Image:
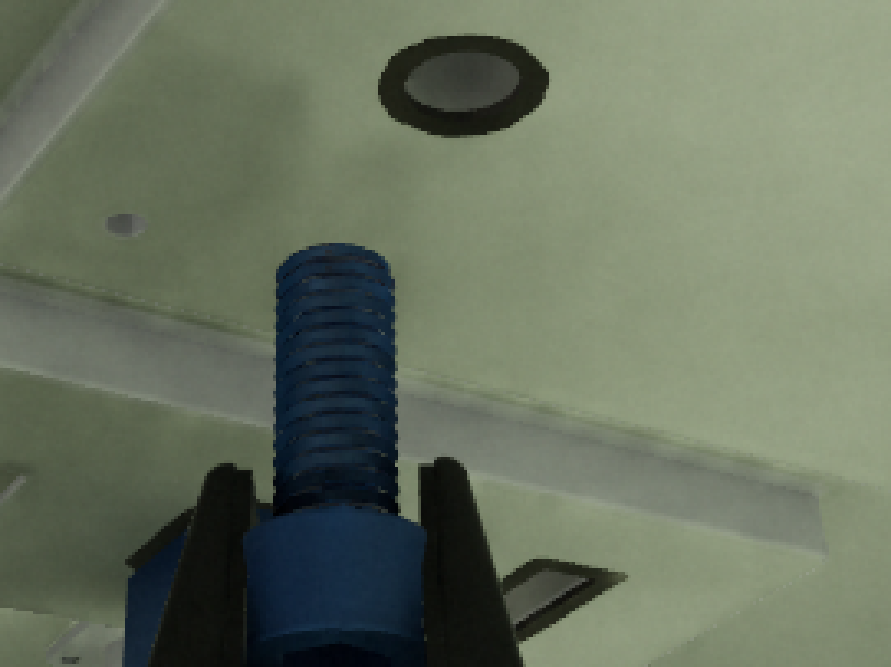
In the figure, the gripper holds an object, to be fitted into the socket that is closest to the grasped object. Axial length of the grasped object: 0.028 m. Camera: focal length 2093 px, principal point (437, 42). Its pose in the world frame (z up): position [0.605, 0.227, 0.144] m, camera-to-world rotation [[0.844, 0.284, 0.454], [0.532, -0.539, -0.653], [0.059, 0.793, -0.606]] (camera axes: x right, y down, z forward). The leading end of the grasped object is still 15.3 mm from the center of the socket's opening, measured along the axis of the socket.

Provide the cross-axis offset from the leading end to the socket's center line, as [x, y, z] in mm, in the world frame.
[8.1, 5.8, 0.0]
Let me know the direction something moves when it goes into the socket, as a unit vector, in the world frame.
[0.00, 0.00, -1.00]
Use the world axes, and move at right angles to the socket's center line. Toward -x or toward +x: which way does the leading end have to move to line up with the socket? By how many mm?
8.1 mm +x
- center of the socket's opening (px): (463, 86)
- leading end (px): (335, 273)
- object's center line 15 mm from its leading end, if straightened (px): (342, 469)
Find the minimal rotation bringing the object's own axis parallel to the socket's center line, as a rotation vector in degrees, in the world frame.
[-2, 1, 0]
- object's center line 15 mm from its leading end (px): (336, 471)
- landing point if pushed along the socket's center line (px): (329, 98)
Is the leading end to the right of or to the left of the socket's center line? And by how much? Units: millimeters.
10.0 mm left
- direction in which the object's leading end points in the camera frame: [-0.03, -0.80, 0.59]
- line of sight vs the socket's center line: 54°
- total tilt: 2°
